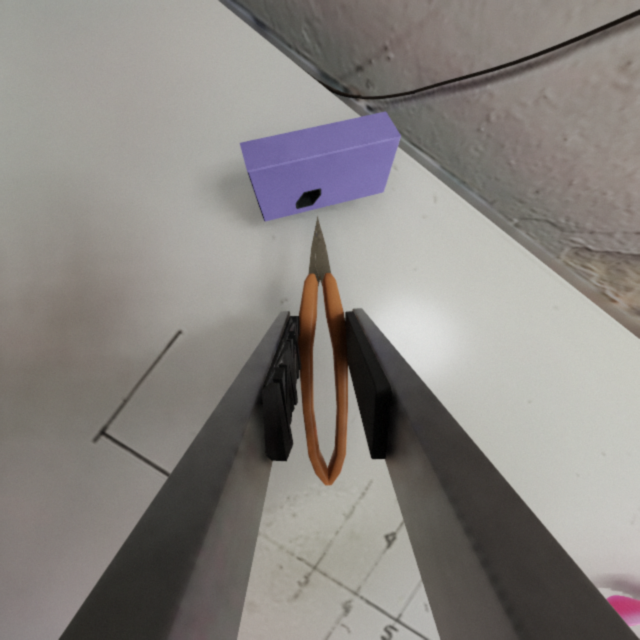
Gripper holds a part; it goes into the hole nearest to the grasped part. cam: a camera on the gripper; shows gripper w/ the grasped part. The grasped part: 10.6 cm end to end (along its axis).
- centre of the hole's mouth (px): (308, 199)
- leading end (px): (317, 216)
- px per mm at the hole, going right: 2.2
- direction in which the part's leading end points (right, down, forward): [-0.04, -0.99, 0.12]
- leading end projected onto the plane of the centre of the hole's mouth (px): (309, 195)

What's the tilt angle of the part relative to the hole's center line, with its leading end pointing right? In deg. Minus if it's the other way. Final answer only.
+17

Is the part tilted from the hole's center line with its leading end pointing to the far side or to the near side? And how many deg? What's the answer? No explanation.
near side, 8°
